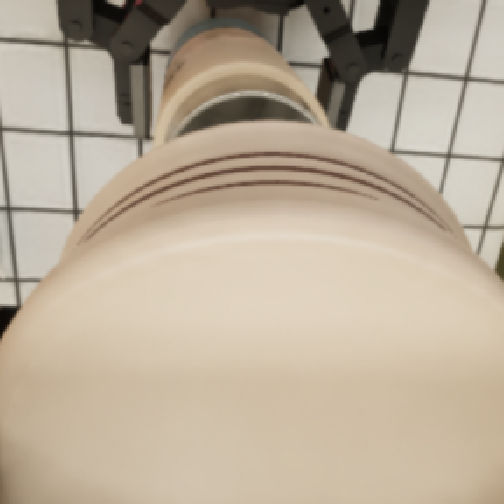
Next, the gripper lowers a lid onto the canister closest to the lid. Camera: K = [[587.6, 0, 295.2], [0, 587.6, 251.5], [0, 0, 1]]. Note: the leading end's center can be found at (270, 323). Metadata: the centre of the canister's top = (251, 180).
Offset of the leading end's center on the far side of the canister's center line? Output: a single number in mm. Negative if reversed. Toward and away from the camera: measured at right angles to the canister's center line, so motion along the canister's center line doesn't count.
-15
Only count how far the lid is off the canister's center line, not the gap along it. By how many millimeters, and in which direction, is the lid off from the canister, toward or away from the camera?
15 mm toward the camera
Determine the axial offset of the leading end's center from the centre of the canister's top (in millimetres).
100 mm
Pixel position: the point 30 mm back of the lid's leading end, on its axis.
(275, 478)
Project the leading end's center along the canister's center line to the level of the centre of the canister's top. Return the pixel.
(231, 138)
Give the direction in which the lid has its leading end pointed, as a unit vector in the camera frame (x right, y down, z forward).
[-0.05, -0.47, 0.88]
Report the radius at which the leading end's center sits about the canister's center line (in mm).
15 mm
